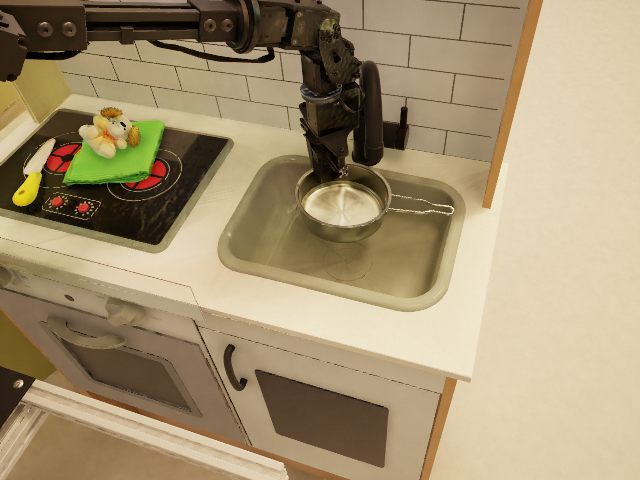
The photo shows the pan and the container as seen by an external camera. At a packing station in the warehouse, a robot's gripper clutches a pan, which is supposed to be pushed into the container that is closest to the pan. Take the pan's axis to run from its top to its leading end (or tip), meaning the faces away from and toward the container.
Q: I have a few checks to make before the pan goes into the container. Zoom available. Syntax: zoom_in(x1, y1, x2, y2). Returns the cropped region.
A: zoom_in(180, 40, 550, 410)
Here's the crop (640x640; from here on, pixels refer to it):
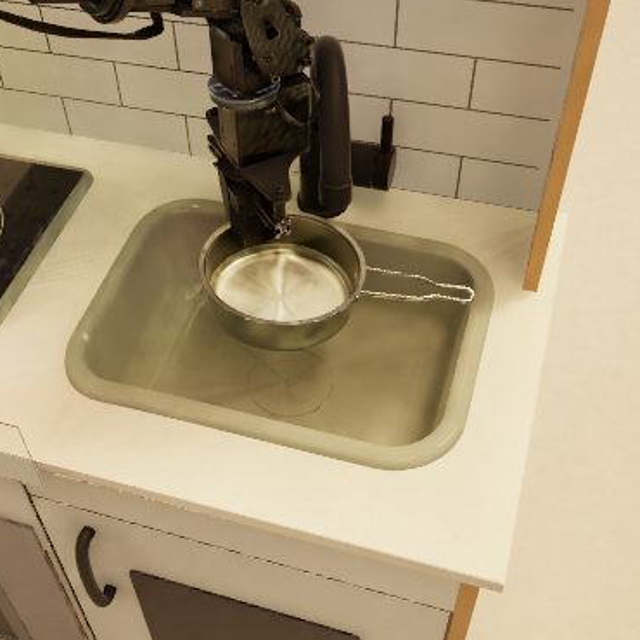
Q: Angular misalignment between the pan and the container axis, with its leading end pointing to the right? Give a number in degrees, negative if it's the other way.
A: -4
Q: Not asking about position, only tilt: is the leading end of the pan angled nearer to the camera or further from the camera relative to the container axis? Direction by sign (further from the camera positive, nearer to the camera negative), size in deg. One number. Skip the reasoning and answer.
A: -2
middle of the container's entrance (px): (281, 311)
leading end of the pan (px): (280, 299)
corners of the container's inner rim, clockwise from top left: (163, 198), (486, 255), (436, 459), (63, 371)
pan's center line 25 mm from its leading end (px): (281, 269)
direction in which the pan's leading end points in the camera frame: [-0.01, 0.67, 0.74]
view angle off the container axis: 42 deg
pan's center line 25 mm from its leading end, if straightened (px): (278, 270)
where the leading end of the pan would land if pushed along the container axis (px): (280, 309)
